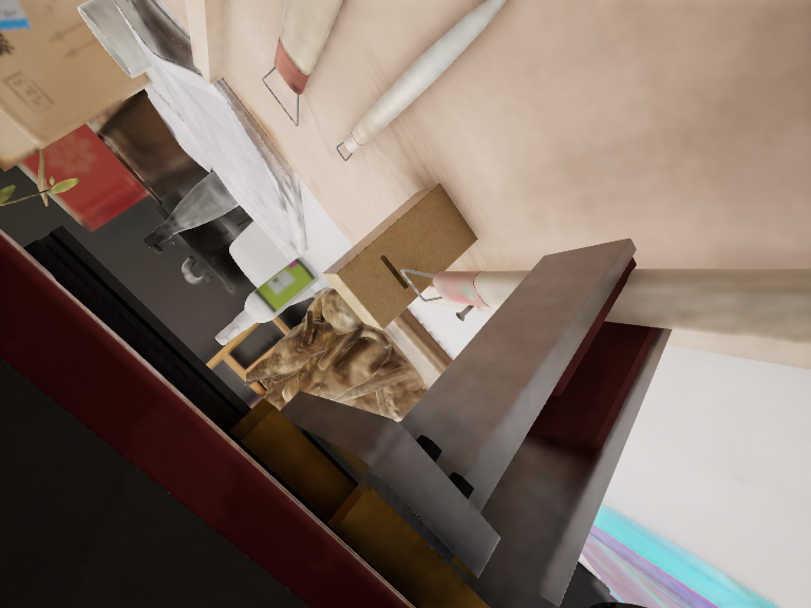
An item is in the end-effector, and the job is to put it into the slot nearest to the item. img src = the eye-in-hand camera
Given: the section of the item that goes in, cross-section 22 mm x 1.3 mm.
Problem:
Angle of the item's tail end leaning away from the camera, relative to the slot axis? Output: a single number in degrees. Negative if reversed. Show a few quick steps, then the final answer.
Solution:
If it were straight, the item would be seen about 24° from end-on
It's seen about 25° from end-on
Its tail end leans 25 - 24 = 1° farther from the camera, so its leading end points closer to the camera
Answer: 1

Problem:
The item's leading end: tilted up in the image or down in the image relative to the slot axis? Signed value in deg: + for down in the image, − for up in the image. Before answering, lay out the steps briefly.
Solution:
Leading end at [411, 285]
50 mm back along its center line: [463, 288]
If it were straight, that would be at [462, 289]
The difference has a component of 1.0 px up in the image
At about 2.47 px/mm, that's 1.0 / 2.47 = 0.4 mm
Its tail end leans asin(0.4 / 50) = 0° that way
Answer: 0

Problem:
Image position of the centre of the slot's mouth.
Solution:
[394, 272]

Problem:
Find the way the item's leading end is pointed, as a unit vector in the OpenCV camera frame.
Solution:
[-0.41, -0.07, 0.91]

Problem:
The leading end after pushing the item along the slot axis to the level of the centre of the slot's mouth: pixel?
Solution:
[395, 283]
